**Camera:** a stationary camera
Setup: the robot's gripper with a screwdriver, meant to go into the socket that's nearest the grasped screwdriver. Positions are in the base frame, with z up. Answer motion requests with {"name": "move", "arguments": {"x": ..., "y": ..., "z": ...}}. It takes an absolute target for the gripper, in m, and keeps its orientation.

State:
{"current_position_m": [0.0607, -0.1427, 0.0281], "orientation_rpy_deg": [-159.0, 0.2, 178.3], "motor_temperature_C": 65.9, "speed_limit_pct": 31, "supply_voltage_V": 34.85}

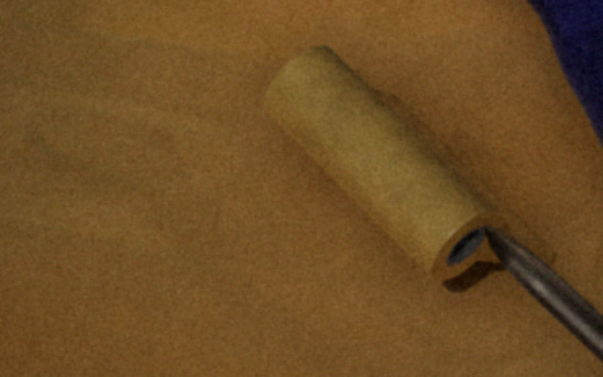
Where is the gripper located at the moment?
[0.0607, -0.1427, 0.0281]
